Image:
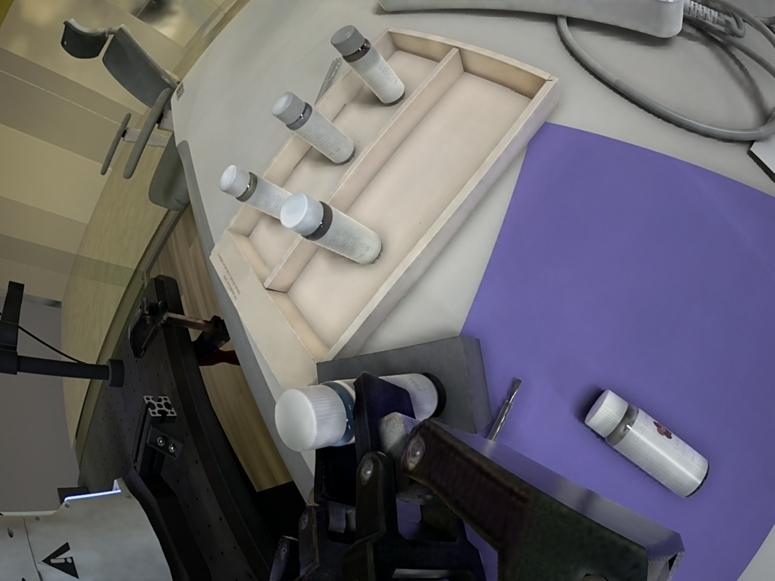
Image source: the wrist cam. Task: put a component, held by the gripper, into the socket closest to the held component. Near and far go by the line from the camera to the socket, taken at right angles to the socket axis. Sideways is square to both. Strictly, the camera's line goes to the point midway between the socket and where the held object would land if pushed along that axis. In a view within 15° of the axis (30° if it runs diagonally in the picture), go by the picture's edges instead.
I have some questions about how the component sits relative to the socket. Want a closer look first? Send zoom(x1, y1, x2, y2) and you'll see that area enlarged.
zoom(250, 260, 500, 510)
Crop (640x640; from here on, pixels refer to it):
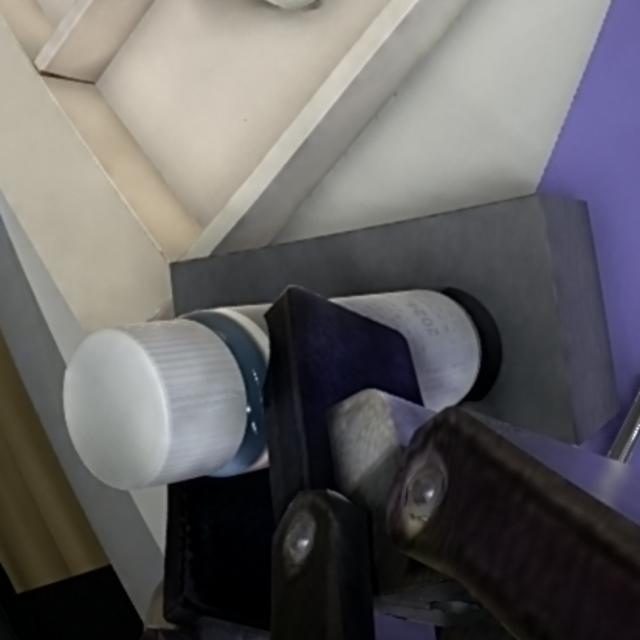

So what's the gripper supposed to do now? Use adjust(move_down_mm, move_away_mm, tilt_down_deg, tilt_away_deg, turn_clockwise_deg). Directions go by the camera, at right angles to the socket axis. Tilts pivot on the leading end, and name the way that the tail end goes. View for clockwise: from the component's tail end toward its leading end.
adjust(0.5, 0.0, 1, -6, 0)

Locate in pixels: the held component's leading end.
(429, 350)

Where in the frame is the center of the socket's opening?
(440, 350)

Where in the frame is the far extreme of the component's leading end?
(381, 362)

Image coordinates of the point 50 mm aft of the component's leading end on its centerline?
(257, 385)

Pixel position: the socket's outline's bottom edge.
(456, 412)

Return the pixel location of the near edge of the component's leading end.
(482, 336)

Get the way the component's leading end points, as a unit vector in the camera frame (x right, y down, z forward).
[0.57, 0.15, 0.80]

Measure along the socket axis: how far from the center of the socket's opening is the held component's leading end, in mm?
4.9 mm

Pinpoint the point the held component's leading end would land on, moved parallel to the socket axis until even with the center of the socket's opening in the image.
(439, 347)

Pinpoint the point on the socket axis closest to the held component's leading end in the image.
(430, 352)
